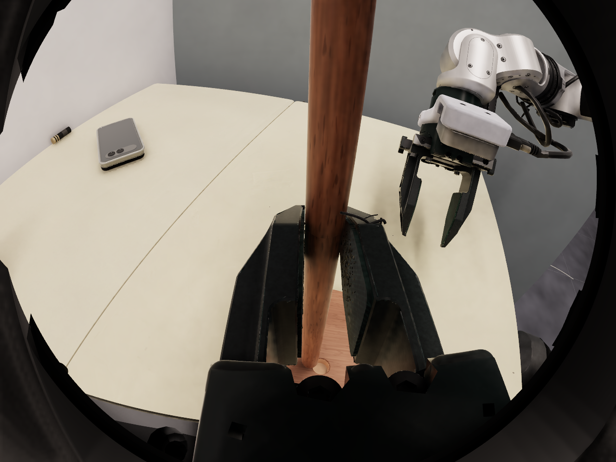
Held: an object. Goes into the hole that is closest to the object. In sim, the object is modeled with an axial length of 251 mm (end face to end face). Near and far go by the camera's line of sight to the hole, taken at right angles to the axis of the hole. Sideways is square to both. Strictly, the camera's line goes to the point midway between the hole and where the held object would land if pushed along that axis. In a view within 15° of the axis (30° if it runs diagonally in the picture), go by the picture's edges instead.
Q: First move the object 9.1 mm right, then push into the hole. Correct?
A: No. Swing the object's upper end 3° right and 6° away from the camera, pivoting on its leading end. Then make that move, and push it straight in.
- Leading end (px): (309, 360)
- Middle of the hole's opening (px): (321, 366)
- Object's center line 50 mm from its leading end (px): (312, 338)
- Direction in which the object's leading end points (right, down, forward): [-0.02, 0.64, 0.76]
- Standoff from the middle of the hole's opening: 3.2 mm
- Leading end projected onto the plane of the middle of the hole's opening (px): (309, 362)
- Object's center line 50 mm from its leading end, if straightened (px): (319, 332)
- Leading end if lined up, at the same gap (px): (321, 364)
